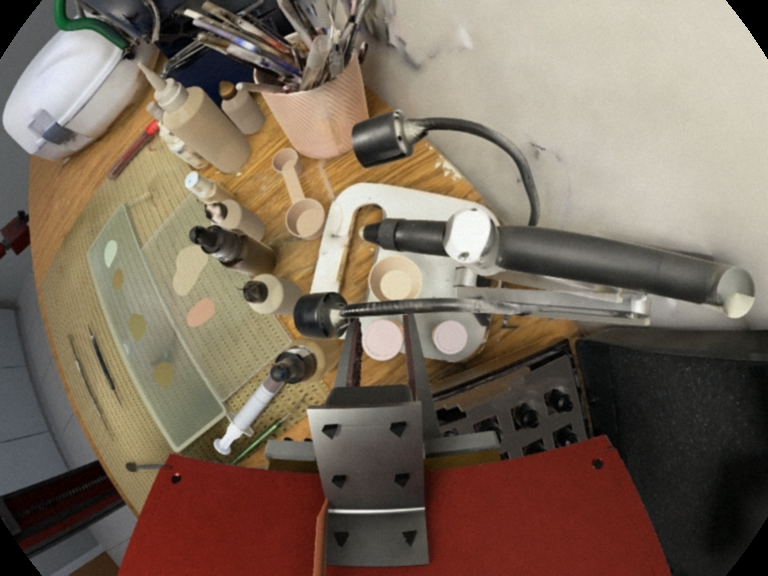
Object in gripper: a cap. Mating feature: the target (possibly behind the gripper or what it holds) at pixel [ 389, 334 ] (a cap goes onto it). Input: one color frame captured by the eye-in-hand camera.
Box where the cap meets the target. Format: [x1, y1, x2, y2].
[340, 270, 440, 370]
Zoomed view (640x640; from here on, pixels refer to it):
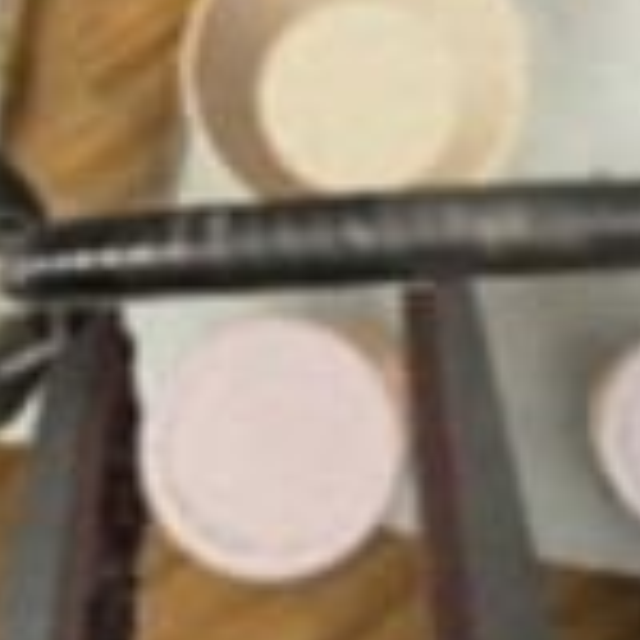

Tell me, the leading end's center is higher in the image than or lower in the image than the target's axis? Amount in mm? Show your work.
Leading end at (273, 450), target at (315, 413)
Gap along the axis ≈ 32.4 mm
Pushed straight on, it lands at (293, 429)
Its miss has a component of 15.5 px down in the image
Scale that way ≈ 9.34 px/mm
Offset = 15.5 / 9.34 = 1.7 mm
Answer: 1.7 mm lower

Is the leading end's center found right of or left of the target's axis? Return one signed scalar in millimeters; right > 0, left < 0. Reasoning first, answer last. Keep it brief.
Leading end at (273, 450), target at (315, 413)
Gap along the axis ≈ 32.4 mm
Pushed straight on, it lands at (293, 429)
Its miss has a component of 21.8 px left
Scale that way ≈ 9.38 px/mm
Offset = 21.8 / 9.38 = 2.3 mm
Answer: -2.3

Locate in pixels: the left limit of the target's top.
(214, 413)

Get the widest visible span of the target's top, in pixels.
201

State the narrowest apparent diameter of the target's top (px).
196

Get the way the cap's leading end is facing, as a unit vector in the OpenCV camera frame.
[0.06, 0.24, 0.97]

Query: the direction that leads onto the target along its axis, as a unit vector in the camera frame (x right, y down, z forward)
[0.06, 0.10, 0.99]

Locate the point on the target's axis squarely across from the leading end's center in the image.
(299, 432)

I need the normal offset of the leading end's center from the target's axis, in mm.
2.9

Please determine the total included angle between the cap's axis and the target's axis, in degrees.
8
